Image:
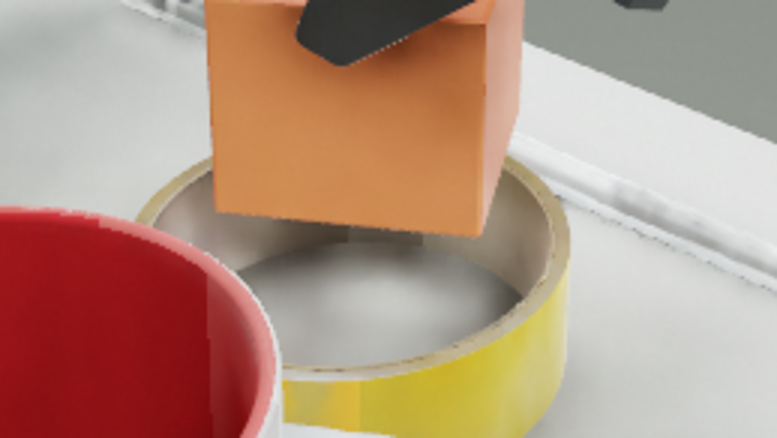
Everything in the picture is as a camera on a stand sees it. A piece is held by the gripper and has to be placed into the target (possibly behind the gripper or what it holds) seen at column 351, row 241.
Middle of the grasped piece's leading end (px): (375, 159)
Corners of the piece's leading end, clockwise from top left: (280, 87), (520, 110), (480, 240), (213, 214)
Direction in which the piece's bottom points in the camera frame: [-0.09, 0.88, 0.47]
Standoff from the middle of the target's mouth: 10 mm
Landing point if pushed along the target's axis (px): (375, 199)
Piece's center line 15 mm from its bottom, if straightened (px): (375, 97)
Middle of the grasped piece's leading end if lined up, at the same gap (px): (350, 200)

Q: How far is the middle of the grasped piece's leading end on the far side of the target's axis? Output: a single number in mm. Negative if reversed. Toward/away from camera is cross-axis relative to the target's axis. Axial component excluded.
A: 15

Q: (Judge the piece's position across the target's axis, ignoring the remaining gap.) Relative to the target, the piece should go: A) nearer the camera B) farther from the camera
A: A

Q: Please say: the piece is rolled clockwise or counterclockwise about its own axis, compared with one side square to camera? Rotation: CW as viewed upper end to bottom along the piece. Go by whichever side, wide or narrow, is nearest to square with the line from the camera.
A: Clockwise

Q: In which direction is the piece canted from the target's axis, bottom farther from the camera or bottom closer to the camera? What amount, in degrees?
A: 1 deg closer
